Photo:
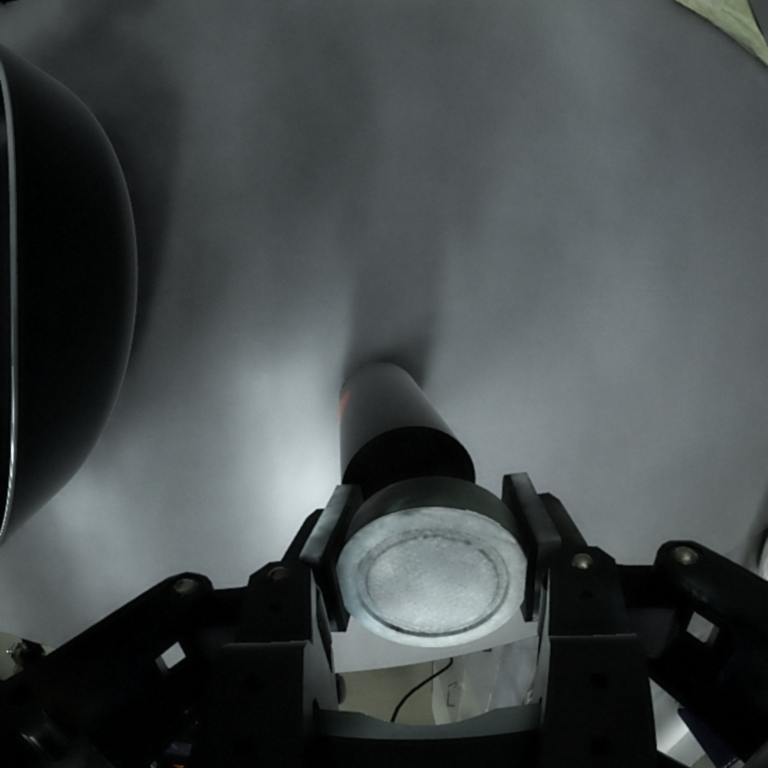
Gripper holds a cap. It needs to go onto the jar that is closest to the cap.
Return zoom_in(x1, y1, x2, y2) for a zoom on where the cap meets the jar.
zoom_in(300, 420, 580, 700)
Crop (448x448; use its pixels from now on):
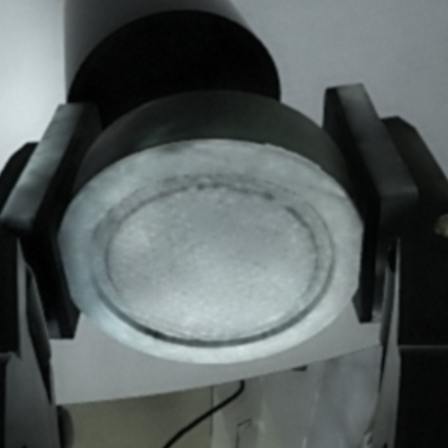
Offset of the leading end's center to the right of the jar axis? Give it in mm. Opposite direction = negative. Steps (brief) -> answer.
Leading end at [213, 211], jar at [176, 111]
Gap along the axis ≈ 28.8 mm
Pushed straight on, it lands at [178, 114]
Its miss has a component of 1.0 px to the right
Scale that way ≈ 5.47 px/mm
Offset = 1.0 / 5.47 = 0.2 mm
So: 0.2
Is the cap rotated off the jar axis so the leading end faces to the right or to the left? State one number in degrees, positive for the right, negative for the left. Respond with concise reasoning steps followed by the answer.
Leading end at [213, 211]
10 mm back along its center line: [211, 256]
If it were straight, that would be at [229, 256]
The difference has a component of 17.0 px to the left
At about 7.63 px/mm, that's 17.0 / 7.63 = 2.2 mm
Its rear end leans asin(2.2 / 10) = 13° that way, so its leading end points to the right
So: 13
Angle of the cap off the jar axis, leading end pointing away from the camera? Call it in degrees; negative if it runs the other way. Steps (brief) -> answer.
Leading end at [213, 211]
10 mm back along its center line: [211, 256]
If it were straight, that would be at [229, 256]
The difference has a component of 4.0 px nearer to the camera
At about 5.12 px/mm, that's 4.0 / 5.12 = 0.8 mm
Its rear end leans asin(0.8 / 10) = 5° that way, so its leading end points further from the camera
So: 5
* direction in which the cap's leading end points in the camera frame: [0.12, -0.25, 0.96]
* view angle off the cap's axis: 39°
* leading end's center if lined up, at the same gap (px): [210, 208]
